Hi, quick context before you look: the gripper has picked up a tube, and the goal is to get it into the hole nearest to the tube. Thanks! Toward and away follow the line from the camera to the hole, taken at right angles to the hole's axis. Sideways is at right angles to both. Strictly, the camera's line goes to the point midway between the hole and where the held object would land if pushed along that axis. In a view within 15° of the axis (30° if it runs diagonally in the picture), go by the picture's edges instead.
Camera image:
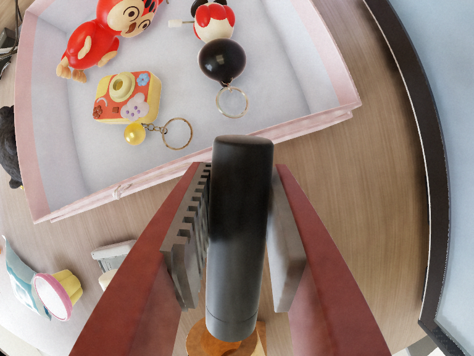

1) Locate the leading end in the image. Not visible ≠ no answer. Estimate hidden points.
(230, 322)
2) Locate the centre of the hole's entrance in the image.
(220, 339)
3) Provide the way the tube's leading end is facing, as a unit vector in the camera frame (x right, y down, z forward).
[-0.06, 0.94, 0.33]
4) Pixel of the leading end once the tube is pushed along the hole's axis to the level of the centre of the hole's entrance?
(239, 342)
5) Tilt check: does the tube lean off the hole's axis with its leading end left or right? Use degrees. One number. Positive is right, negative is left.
-13
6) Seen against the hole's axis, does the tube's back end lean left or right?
Right
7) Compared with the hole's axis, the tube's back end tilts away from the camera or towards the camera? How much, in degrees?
7 degrees towards
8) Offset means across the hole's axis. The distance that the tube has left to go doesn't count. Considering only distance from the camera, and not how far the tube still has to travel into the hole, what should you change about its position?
Move it farther from the camera
